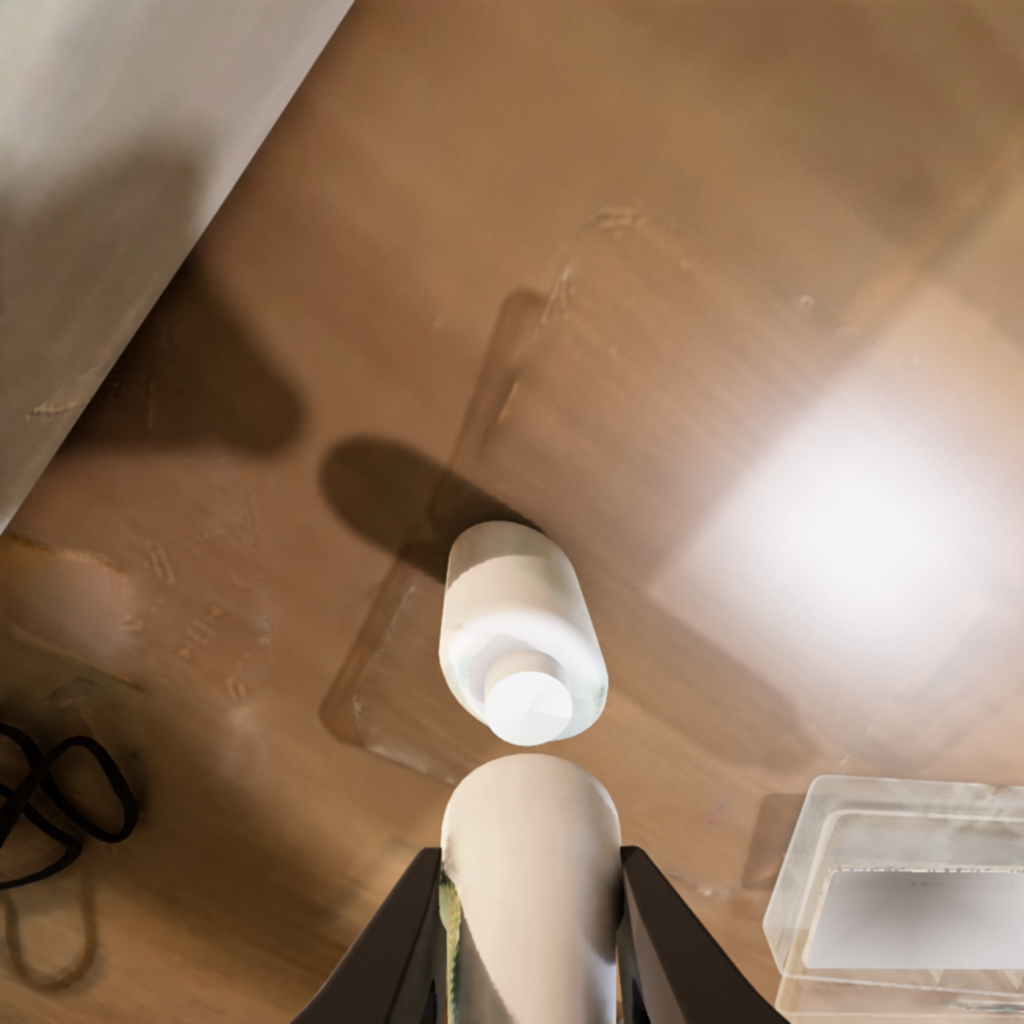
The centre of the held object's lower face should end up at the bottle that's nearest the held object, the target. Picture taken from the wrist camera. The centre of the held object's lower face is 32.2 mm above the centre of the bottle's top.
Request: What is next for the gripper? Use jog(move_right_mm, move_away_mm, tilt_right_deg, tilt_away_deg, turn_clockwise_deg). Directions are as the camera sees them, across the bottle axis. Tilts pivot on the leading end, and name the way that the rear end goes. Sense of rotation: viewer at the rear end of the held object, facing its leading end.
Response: jog(1.4, 2.9, 4, 0, 0)

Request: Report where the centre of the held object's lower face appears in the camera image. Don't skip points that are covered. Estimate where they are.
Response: (531, 822)

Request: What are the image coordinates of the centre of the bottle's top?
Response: (528, 709)

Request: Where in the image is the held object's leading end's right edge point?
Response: (618, 818)

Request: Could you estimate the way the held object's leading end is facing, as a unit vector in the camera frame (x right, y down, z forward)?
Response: [0.03, -0.33, 0.94]

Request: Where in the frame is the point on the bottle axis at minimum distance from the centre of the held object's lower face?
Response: (542, 838)

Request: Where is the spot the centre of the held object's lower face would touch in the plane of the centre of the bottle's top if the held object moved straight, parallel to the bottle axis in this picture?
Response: (519, 696)
